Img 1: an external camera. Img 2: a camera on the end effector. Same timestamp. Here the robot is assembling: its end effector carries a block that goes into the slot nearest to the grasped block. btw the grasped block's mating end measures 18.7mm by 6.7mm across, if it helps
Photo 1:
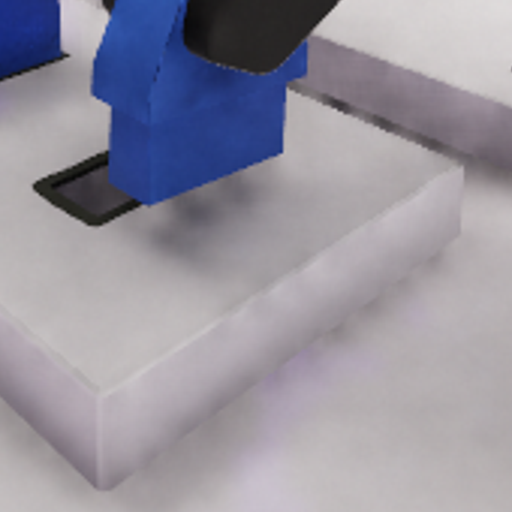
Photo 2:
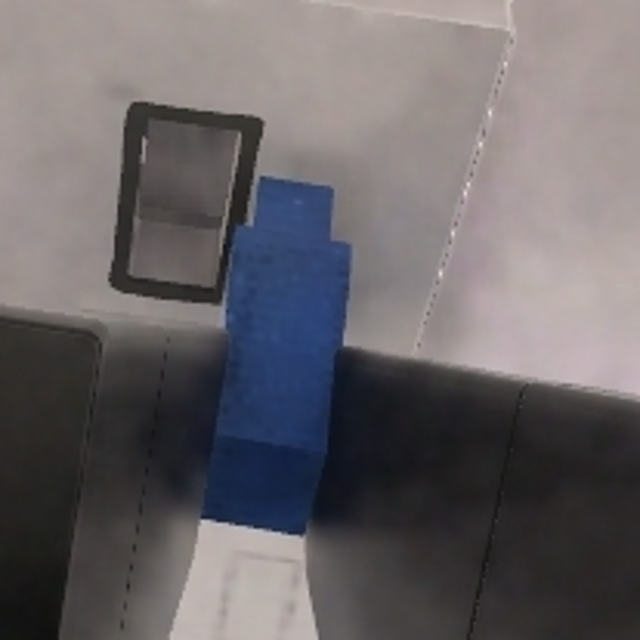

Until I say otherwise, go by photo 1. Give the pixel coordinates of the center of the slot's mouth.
(149, 164)

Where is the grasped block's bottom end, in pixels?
(198, 166)

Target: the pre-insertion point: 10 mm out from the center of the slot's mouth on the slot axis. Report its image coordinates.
(147, 79)

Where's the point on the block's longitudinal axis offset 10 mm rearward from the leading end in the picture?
(203, 73)

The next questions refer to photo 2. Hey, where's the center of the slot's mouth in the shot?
(182, 209)

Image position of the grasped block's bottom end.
(279, 262)

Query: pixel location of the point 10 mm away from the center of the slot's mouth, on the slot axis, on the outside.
(170, 290)

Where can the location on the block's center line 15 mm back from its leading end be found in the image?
(269, 382)

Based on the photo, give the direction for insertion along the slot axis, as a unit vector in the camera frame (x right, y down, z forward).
[0.08, -0.64, 0.76]

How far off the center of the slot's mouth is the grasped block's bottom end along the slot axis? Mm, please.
3.8 mm

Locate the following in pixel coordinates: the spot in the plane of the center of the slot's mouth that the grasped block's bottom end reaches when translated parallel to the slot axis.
(281, 232)

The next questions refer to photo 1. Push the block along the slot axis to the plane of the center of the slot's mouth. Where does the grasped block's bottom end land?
(198, 200)

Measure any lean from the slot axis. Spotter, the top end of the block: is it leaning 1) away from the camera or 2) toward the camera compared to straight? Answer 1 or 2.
1

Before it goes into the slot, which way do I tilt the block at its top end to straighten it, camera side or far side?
Camera side

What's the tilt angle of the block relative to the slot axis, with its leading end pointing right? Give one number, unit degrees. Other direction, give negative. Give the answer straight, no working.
-3.2

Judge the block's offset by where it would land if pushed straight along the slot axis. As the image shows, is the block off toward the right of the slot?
Yes

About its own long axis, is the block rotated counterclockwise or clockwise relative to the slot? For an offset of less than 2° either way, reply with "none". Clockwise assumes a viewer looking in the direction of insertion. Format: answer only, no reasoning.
none

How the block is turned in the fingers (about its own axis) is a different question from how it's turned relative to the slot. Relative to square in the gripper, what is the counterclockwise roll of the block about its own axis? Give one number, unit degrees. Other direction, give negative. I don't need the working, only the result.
0.0

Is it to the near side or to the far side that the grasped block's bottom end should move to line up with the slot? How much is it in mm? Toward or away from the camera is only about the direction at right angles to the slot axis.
7.7 mm to the far side

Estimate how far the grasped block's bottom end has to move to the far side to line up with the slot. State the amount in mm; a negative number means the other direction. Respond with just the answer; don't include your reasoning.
7.7

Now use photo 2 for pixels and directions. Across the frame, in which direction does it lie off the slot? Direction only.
right
